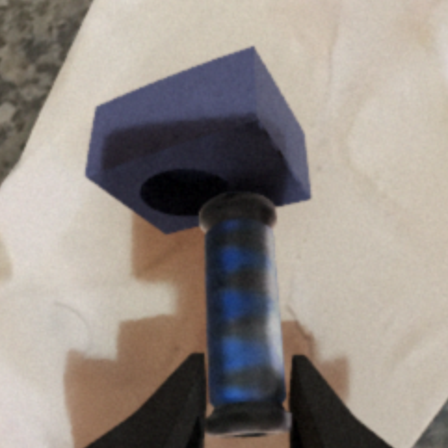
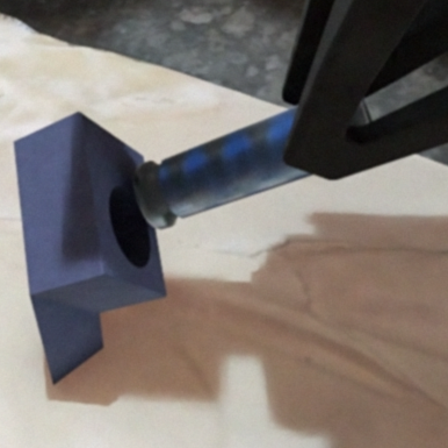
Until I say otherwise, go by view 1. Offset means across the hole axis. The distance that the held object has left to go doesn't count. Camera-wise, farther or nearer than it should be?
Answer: Farther
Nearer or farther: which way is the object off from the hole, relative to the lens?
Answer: Farther
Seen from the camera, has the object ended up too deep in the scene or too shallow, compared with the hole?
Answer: Too deep
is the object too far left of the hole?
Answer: no
